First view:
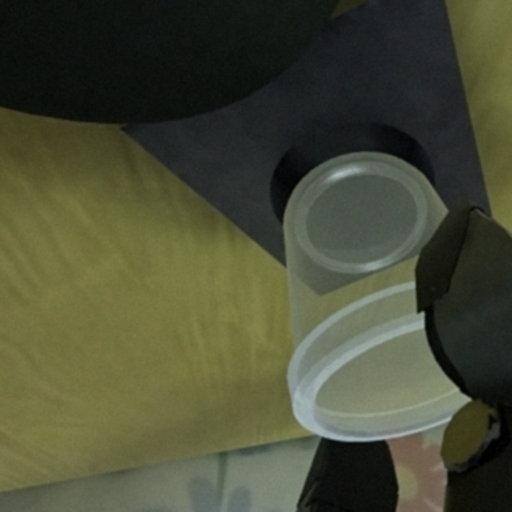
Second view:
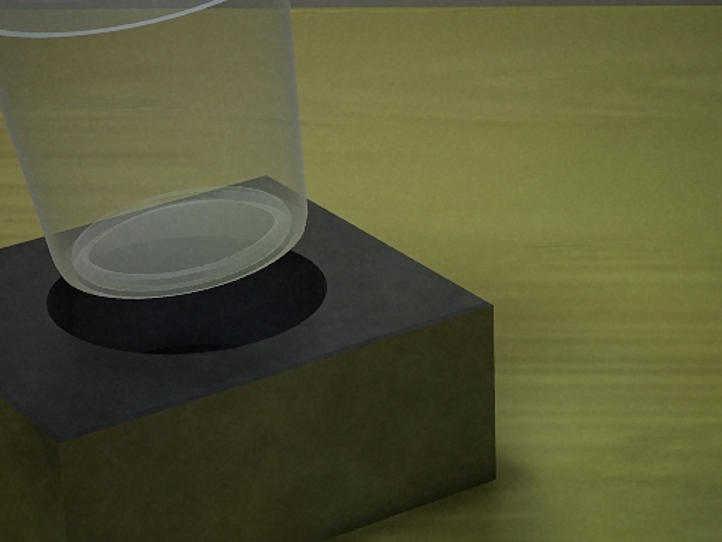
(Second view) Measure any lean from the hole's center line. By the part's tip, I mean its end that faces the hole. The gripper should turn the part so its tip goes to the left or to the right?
So the tip goes to the left.
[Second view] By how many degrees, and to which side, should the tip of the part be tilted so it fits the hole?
7° to the left
